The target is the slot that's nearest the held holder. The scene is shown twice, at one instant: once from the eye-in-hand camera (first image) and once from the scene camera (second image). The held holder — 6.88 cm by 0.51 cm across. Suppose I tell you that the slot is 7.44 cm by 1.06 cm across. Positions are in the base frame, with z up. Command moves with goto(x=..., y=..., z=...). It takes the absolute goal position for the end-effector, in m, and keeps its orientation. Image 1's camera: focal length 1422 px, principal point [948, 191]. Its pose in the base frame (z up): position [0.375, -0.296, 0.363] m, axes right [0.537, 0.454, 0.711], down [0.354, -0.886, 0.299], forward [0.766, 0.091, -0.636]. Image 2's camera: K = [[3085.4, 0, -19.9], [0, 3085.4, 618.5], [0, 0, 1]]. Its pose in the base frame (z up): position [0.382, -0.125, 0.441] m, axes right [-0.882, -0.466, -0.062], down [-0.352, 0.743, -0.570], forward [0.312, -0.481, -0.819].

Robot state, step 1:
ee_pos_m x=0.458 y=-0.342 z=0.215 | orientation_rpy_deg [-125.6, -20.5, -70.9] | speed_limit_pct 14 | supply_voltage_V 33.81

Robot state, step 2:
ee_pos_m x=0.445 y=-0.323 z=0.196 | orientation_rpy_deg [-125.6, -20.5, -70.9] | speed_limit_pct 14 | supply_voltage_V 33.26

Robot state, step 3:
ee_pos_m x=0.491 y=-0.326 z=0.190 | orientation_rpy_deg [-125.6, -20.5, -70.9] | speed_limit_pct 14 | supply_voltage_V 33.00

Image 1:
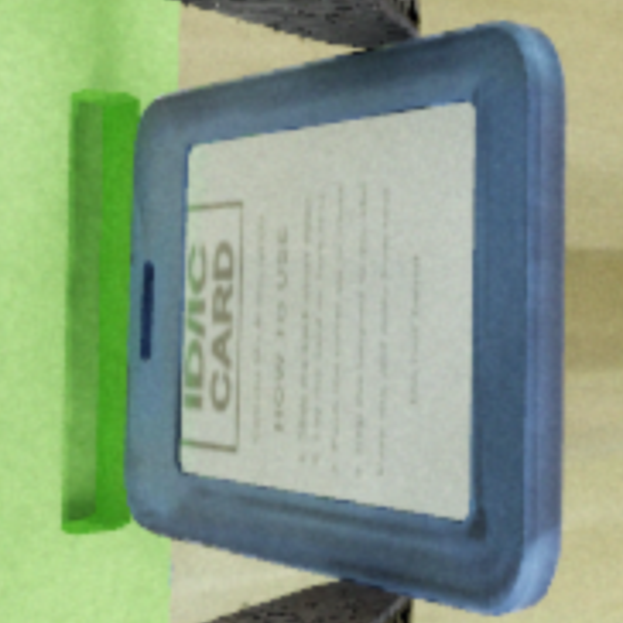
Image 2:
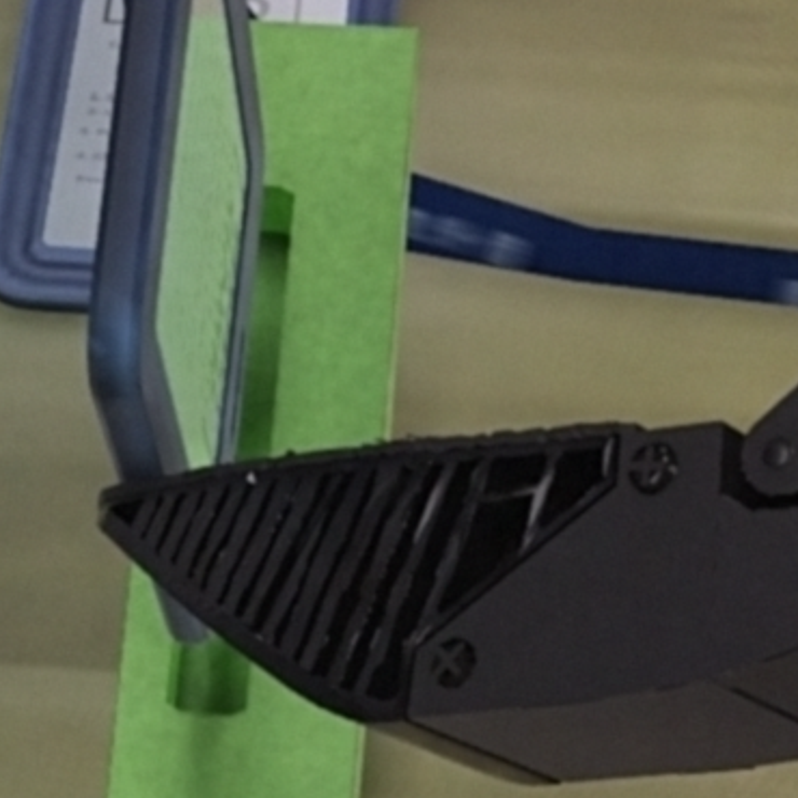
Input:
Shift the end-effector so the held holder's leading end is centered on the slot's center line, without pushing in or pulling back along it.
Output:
goto(x=0.490, y=-0.326, z=0.190)

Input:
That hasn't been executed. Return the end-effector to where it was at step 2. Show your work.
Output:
Now at x=0.491 y=-0.326 z=0.190
Move by x=-0.046 y=0.003 z=0.006
x: 0.491 - 0.046 = 0.445
y: -0.326 + 0.003 = -0.323
z: 0.190 + 0.006 = 0.196
So: goto(x=0.445, y=-0.323, z=0.196)

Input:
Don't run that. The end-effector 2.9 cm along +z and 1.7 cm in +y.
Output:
goto(x=0.491, y=-0.309, z=0.219)
